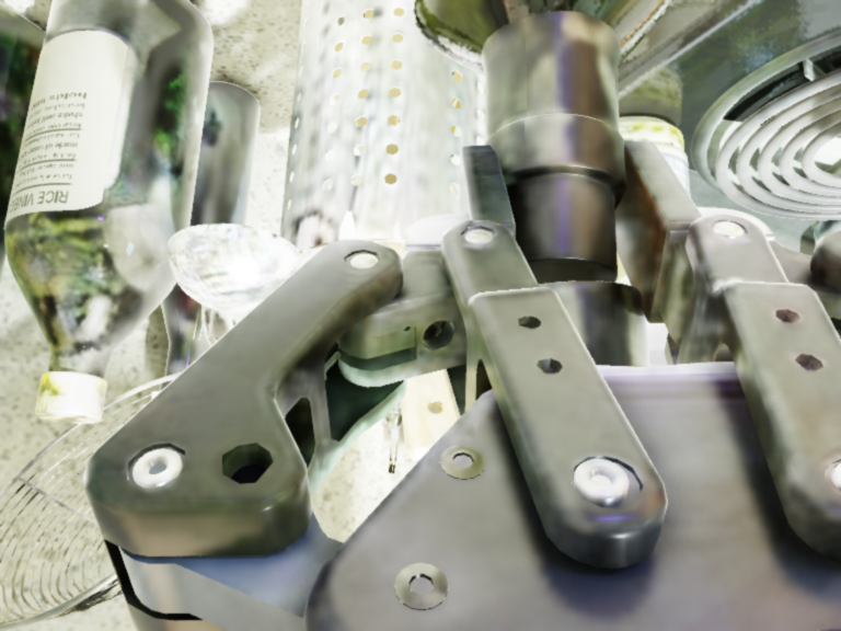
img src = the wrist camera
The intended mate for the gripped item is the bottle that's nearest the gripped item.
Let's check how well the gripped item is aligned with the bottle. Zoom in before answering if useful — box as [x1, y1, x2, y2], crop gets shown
[450, 180, 720, 450]
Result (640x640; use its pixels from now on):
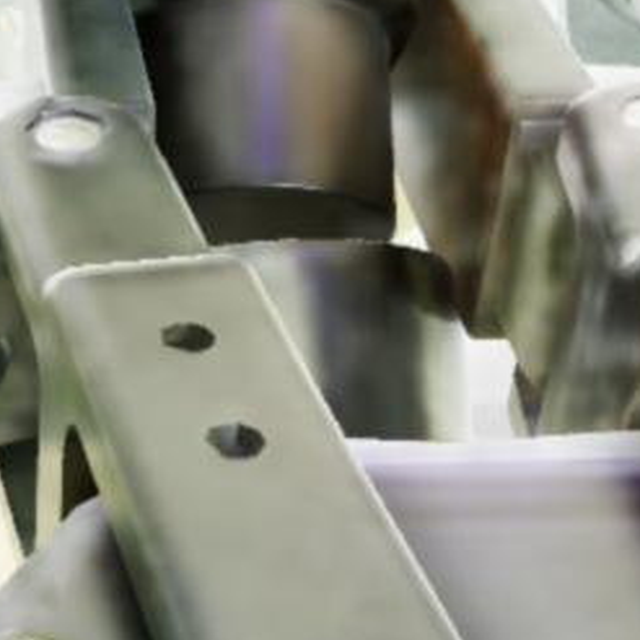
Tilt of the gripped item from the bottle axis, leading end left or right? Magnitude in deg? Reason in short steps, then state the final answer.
Leading end at (273, 279)
10 mm back along its center line: (280, 396)
If it were straight, that would be at (276, 393)
The difference has a component of 4.1 px right
At about 12.27 px/mm, that's 4.1 / 12.27 = 0.3 mm
Its tail end leans asin(0.3 / 10) = 2° that way, so its leading end points left
=> Left, 2°
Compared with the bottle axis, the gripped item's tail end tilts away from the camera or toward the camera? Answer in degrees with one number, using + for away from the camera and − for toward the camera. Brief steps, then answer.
Leading end at (273, 279)
10 mm back along its center line: (280, 396)
If it were straight, that would be at (276, 393)
The difference has a component of 4.1 px away from the camera
At about 3.32 px/mm, that's 4.1 / 3.32 = 1.2 mm
Its tail end leans asin(1.2 / 10) = 7° that way, so its leading end points toward the camera
=> +7
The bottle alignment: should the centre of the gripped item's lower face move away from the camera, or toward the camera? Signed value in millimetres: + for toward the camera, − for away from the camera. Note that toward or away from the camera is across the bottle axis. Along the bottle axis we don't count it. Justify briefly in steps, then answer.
Leading end at (273, 279), bottle at (248, 240)
Gap along the axis ≈ 3.5 mm
Pushed straight on, it lands at (272, 240)
Its miss has a component of 0.0 px toward the camera
Scale that way ≈ 4.15 px/mm
Offset = 0.0 / 4.15 = 0.0 mm
=> 0.0
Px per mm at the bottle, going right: 11.9
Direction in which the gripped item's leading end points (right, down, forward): [-0.02, -0.98, 0.20]
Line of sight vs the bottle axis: 69°
